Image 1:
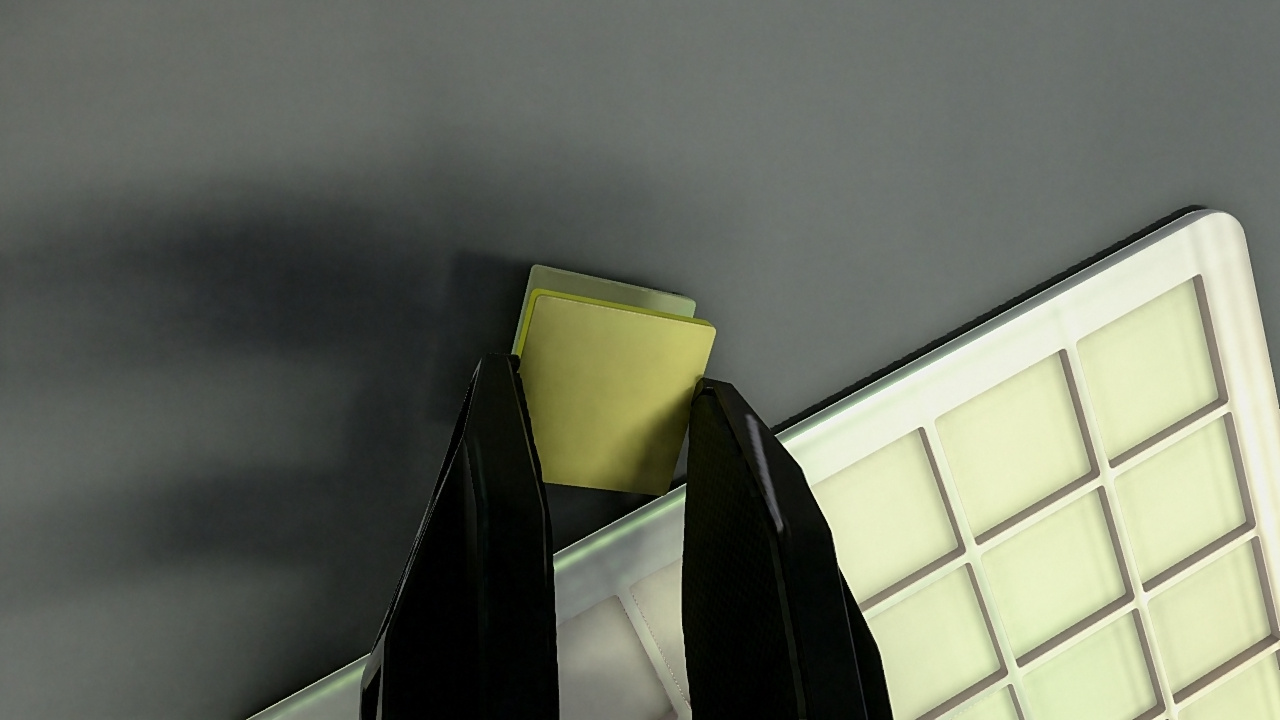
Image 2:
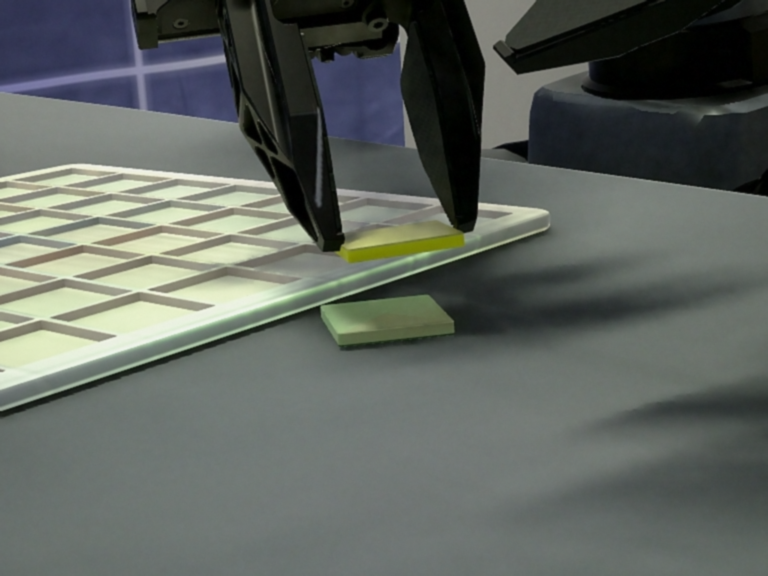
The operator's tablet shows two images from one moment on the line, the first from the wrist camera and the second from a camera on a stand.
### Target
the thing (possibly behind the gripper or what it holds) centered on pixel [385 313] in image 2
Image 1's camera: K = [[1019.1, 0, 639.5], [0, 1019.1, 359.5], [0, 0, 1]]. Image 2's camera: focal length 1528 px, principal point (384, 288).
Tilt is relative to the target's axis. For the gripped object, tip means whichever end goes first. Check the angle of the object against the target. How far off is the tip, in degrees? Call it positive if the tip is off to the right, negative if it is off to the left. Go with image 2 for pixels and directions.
+4°
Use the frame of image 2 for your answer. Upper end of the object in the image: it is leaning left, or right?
left
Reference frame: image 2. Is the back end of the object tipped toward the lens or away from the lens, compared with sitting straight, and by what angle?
Away from the lens, 4°
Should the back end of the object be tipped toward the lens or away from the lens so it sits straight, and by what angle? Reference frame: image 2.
Toward the lens, 4°
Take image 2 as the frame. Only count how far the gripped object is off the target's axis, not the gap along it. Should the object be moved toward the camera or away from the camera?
toward the camera
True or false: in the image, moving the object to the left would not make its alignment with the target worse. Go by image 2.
True
